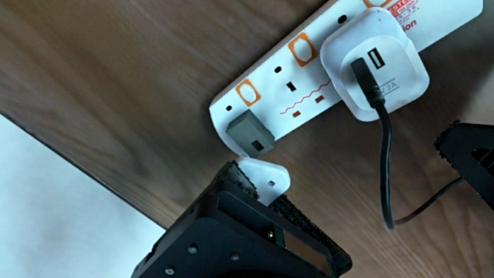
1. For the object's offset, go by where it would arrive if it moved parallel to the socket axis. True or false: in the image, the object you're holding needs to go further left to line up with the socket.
False

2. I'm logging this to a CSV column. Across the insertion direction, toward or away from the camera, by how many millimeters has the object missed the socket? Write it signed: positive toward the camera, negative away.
-4.9

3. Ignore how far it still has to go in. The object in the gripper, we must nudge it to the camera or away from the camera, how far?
To the camera, 4.9 mm.

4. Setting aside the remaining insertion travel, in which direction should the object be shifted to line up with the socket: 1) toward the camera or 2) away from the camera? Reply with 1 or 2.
1
